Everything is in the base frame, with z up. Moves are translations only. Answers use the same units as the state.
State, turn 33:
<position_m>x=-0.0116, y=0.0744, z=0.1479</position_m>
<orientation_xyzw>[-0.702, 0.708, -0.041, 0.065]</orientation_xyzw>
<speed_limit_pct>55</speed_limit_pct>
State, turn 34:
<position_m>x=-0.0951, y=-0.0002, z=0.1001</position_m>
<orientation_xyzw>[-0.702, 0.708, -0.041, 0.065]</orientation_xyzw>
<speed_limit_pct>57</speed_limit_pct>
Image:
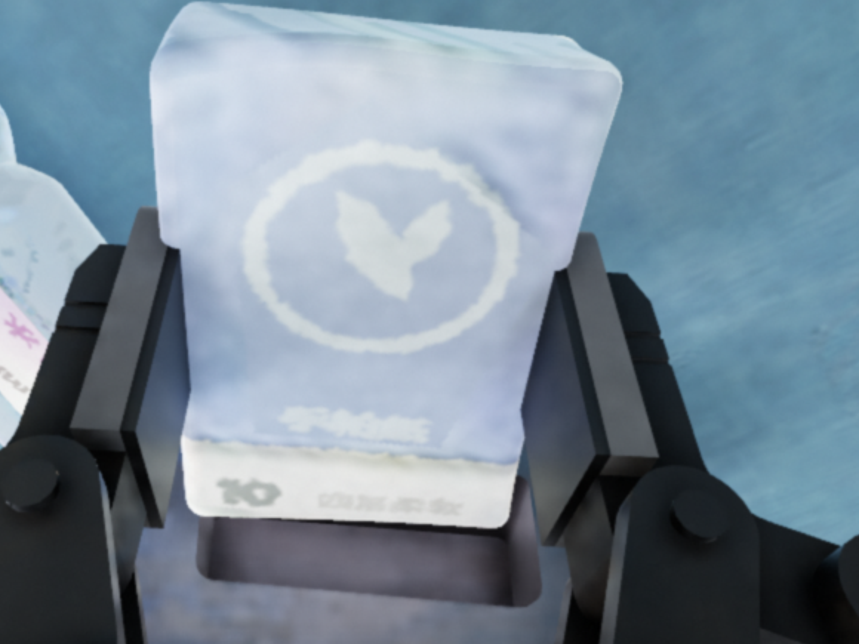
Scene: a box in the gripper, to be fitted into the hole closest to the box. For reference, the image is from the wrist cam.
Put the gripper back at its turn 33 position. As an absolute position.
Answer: x=-0.0116, y=0.0744, z=0.1479
